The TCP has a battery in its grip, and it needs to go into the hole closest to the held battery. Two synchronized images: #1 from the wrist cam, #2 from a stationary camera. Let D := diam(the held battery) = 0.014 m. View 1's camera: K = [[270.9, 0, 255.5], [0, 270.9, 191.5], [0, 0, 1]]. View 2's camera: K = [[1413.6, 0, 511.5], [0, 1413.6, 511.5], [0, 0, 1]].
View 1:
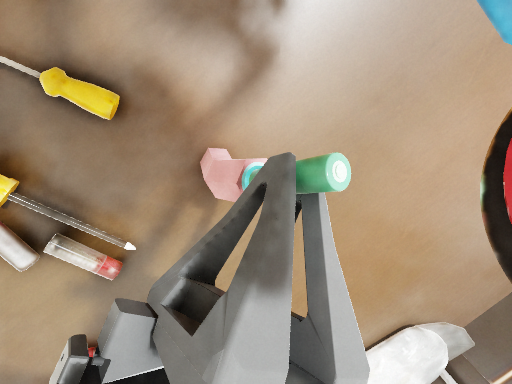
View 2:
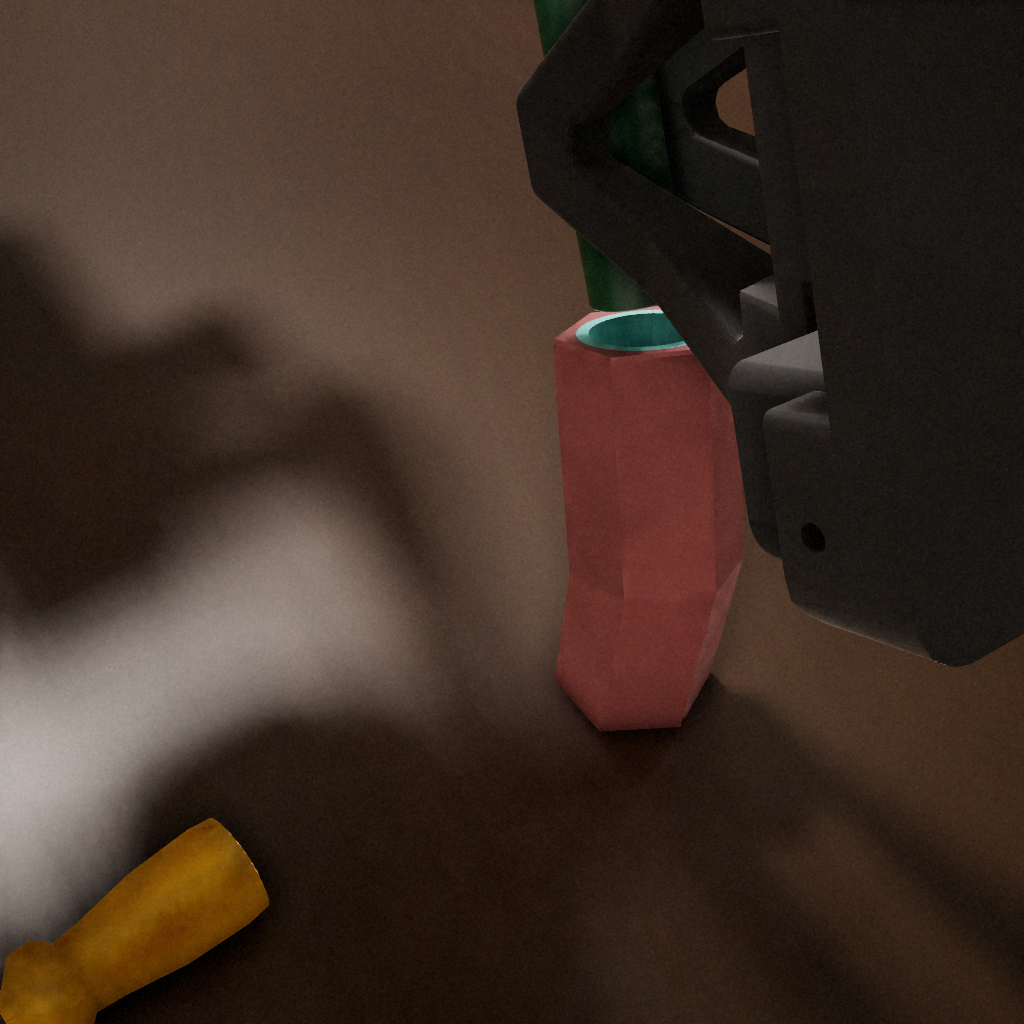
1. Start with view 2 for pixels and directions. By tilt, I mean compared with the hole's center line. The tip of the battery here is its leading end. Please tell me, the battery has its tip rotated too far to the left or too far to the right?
Too far to the right.
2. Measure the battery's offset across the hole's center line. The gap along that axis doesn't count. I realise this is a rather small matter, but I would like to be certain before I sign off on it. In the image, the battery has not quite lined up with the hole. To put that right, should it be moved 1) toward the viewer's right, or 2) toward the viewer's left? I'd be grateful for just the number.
1
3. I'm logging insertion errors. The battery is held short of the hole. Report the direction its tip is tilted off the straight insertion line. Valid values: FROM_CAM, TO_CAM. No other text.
TO_CAM
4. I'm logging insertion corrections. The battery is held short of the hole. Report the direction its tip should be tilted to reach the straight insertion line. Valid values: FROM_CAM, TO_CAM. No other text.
FROM_CAM
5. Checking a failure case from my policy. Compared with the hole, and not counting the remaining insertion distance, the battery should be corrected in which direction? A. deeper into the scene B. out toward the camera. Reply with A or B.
A
